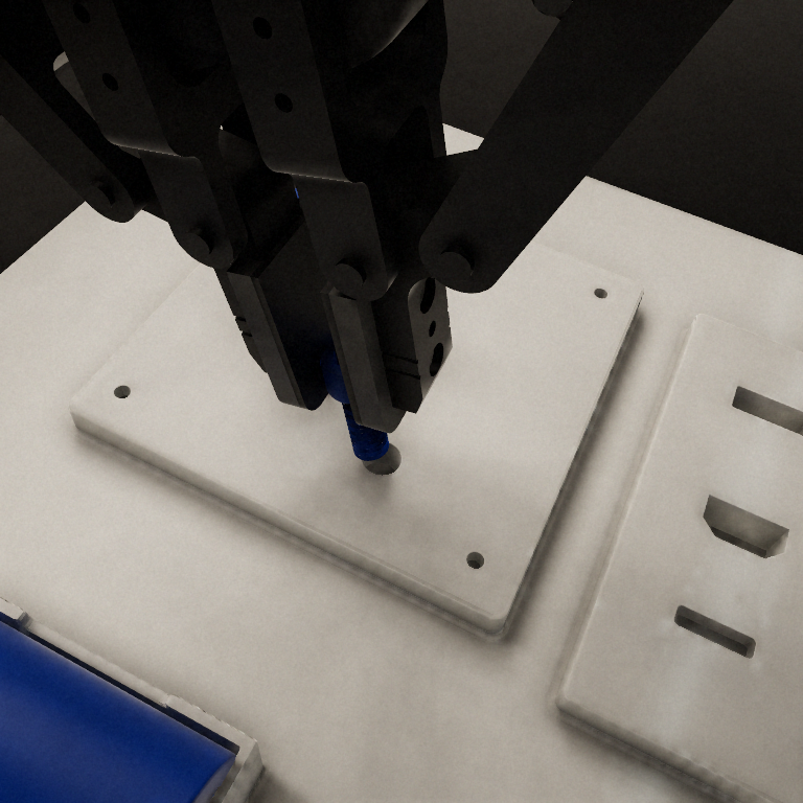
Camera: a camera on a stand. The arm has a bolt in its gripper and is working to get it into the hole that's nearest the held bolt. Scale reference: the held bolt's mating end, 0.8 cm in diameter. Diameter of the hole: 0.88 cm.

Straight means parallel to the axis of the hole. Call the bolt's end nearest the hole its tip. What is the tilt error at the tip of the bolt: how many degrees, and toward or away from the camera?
8° toward the camera

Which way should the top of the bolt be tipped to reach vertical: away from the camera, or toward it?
toward

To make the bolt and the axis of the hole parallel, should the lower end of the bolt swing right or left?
left

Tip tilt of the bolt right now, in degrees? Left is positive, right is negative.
-13°

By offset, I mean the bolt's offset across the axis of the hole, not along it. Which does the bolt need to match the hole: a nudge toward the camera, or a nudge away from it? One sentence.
It needs a nudge away from the camera.

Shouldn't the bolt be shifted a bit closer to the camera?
No

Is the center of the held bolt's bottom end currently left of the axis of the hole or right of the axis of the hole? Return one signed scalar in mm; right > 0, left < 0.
-3

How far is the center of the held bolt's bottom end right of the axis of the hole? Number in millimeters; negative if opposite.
-3

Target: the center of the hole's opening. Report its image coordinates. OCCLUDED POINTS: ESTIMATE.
x=381, y=457

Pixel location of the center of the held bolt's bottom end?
x=371, y=448

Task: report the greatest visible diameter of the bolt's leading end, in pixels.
36 px

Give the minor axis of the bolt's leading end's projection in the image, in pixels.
27 px

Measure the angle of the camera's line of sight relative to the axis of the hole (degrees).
32°

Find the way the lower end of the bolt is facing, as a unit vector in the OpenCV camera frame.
[0.12, 0.70, 0.70]

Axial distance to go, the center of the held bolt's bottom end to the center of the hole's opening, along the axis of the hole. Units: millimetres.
5 mm

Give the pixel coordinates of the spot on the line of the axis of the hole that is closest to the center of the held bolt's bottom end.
x=383, y=446
